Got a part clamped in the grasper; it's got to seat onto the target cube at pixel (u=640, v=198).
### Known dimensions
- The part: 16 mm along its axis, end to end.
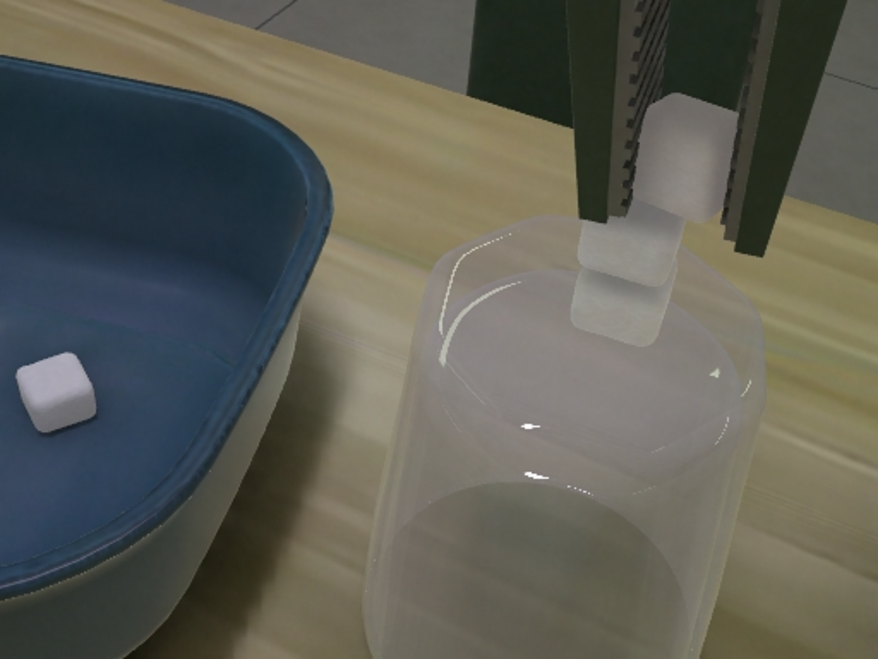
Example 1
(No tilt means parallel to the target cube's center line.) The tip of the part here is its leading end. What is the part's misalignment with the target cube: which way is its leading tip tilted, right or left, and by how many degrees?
Right, 4 degrees
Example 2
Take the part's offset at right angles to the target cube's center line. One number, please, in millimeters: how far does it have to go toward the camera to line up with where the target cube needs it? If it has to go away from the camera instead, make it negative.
-0.7 mm
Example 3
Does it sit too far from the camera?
No.
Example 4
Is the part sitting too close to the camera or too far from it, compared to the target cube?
Too close
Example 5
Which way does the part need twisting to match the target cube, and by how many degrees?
Counterclockwise, 20°
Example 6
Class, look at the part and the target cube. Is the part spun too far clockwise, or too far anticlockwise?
clockwise
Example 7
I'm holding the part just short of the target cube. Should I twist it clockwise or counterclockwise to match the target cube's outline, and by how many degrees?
Counterclockwise, 20 degrees.
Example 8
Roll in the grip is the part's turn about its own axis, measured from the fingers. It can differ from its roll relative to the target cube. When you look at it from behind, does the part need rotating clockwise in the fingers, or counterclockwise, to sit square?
counterclockwise
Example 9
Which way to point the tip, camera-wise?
Away from the camera.
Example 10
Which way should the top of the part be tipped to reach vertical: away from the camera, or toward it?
toward
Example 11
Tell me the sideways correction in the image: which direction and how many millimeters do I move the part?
Left, 6.5 mm
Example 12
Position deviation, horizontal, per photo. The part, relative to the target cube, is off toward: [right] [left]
Right
